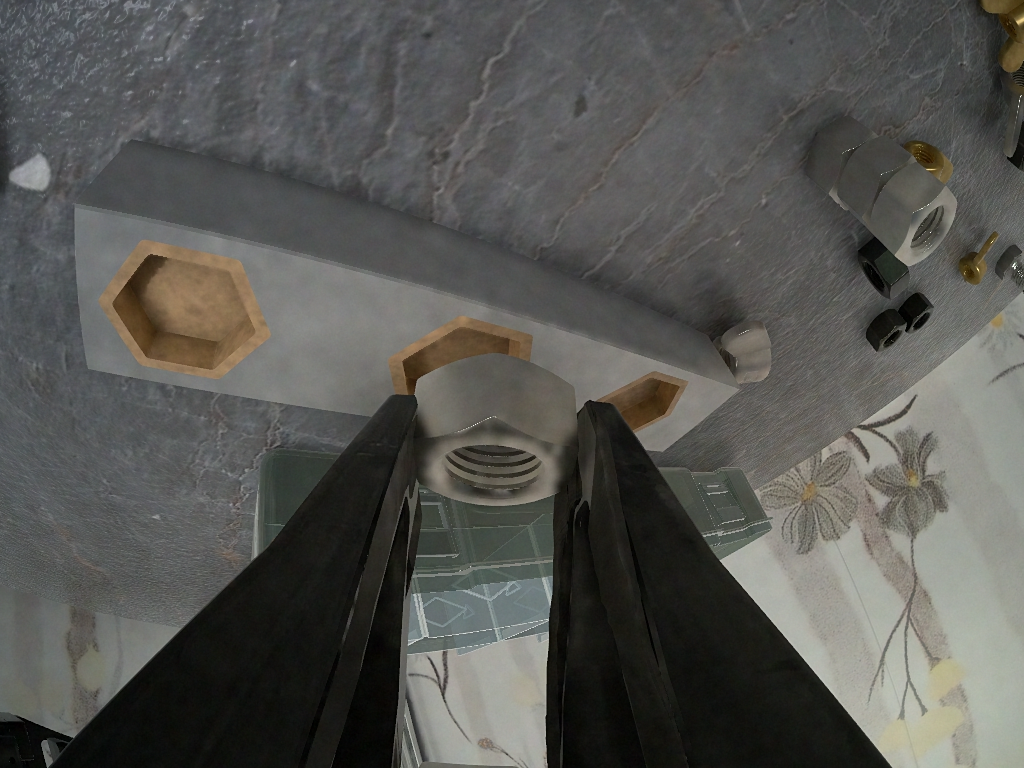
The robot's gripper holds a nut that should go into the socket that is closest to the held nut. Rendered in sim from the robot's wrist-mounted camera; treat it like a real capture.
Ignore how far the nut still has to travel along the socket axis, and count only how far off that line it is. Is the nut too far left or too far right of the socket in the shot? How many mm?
Right, 4 mm

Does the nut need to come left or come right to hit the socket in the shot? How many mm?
Left, 4 mm

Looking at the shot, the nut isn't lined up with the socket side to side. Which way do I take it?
Left

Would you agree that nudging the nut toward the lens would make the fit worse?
Yes

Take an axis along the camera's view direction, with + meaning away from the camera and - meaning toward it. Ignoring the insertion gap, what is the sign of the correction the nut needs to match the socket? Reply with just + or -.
+

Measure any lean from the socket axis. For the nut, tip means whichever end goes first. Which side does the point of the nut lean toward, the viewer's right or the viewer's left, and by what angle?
The viewer's right, 16°

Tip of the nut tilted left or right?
Right

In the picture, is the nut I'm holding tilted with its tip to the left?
No

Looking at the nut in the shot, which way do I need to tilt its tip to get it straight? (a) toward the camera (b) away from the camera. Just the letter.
a
